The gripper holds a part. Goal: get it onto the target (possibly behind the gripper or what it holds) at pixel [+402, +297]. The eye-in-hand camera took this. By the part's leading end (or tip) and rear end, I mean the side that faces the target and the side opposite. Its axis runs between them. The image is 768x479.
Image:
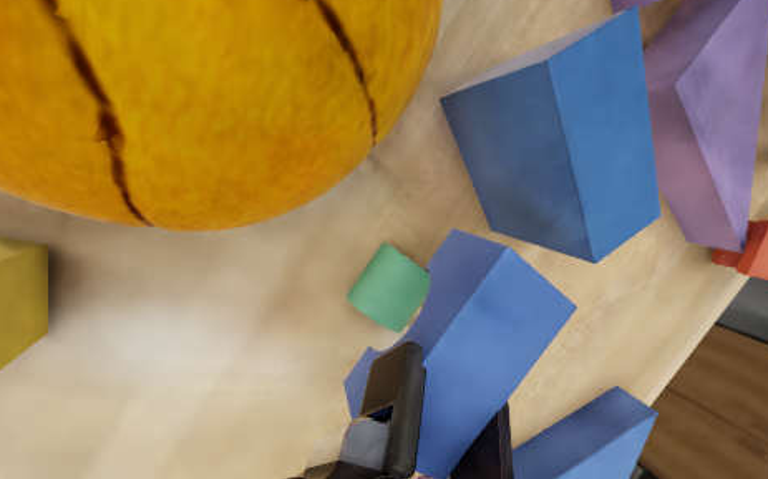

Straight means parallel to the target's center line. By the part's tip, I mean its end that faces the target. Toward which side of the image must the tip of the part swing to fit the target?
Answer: Left

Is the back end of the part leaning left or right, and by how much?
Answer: Left, 3°

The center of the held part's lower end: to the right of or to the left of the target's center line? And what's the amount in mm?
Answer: 0.0 mm

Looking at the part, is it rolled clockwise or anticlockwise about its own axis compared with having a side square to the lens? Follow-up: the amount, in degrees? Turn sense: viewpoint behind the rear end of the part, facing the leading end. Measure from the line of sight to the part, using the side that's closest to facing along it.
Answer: Anticlockwise, 15 deg

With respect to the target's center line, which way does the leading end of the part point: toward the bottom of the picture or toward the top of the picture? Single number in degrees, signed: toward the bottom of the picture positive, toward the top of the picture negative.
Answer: 2
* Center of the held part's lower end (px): [430, 327]
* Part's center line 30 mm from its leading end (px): [462, 363]
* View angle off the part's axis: 32 deg
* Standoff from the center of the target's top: 34.4 mm
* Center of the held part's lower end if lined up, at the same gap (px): [430, 326]
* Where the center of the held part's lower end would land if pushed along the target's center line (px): [402, 298]
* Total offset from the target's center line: 0.1 mm
